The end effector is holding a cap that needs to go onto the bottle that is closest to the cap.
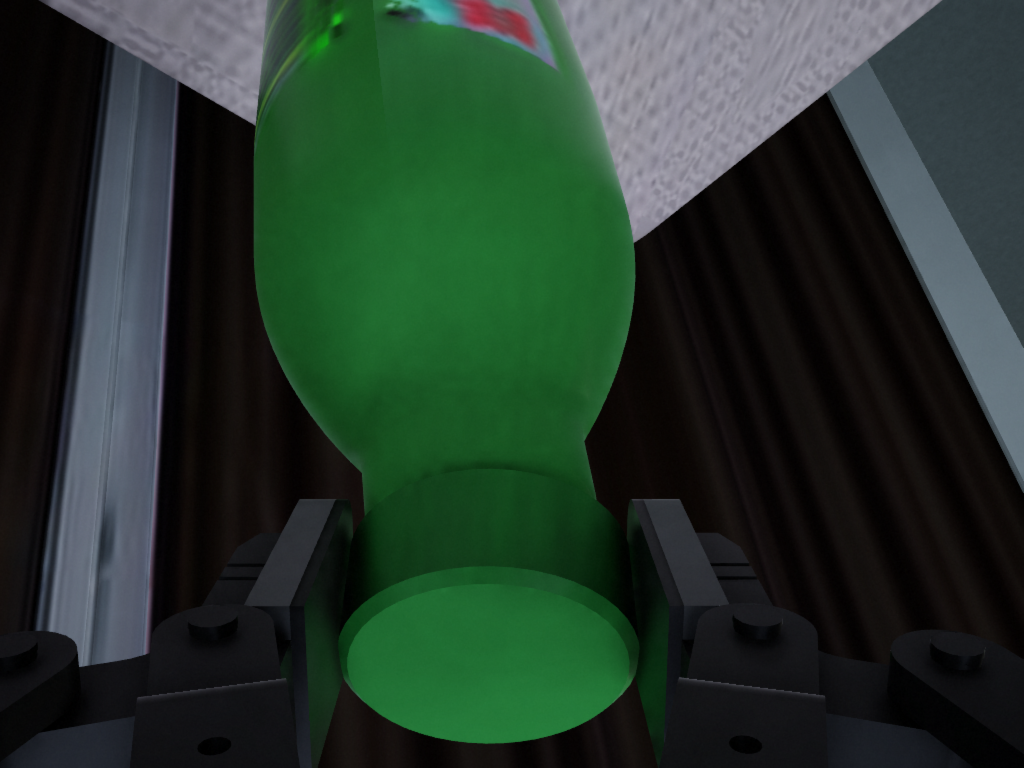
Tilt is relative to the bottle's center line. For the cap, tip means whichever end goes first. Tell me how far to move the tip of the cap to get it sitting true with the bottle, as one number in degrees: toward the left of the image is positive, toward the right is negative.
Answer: 7°

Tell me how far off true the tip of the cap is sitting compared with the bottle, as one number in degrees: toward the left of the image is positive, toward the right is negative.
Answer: -7°

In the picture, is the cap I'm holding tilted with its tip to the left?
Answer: No

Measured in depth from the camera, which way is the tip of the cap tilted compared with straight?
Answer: Away from the camera
